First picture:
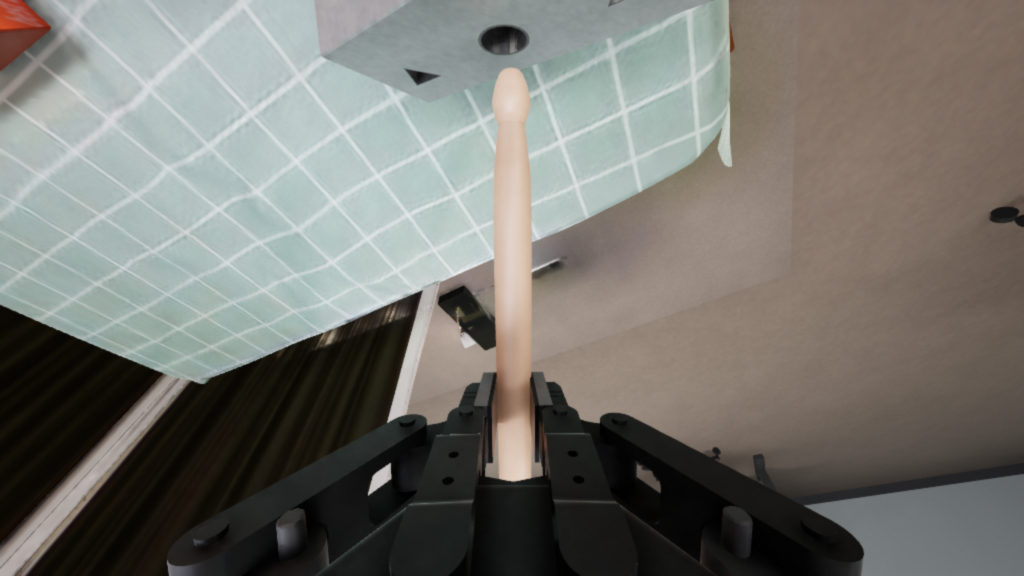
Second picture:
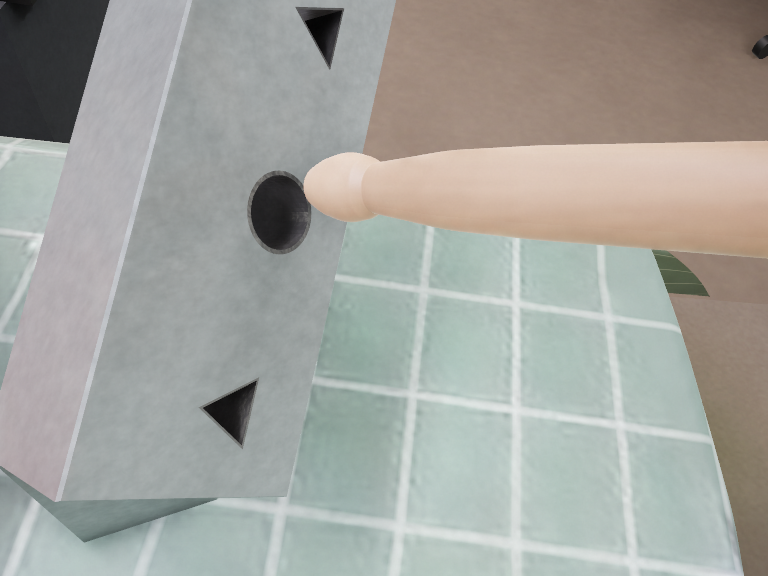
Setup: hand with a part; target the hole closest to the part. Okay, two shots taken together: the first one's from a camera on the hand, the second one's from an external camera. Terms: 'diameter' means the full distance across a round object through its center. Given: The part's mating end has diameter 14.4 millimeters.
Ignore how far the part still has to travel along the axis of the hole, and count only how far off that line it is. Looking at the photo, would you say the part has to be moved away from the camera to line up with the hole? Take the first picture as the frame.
Yes
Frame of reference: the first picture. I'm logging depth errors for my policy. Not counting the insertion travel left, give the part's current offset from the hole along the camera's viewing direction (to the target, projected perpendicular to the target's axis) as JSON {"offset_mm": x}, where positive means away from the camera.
{"offset_mm": -5}
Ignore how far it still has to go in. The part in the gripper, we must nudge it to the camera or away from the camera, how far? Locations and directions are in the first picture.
Away from the camera, 5 mm.
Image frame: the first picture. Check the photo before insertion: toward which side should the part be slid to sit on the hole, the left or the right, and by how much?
The left, 2 mm
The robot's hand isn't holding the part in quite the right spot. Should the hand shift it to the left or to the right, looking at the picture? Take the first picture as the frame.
It should shift it to the left.
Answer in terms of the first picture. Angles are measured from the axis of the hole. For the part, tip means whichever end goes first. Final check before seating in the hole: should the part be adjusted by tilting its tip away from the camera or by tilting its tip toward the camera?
It should be adjusted by tilting its tip 3° away from the camera.
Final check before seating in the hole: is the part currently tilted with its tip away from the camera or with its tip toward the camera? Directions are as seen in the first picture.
It is tilted with its tip 3° toward the camera.
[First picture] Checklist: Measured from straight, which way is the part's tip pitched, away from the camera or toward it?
The tip is pitched 3° toward the camera.
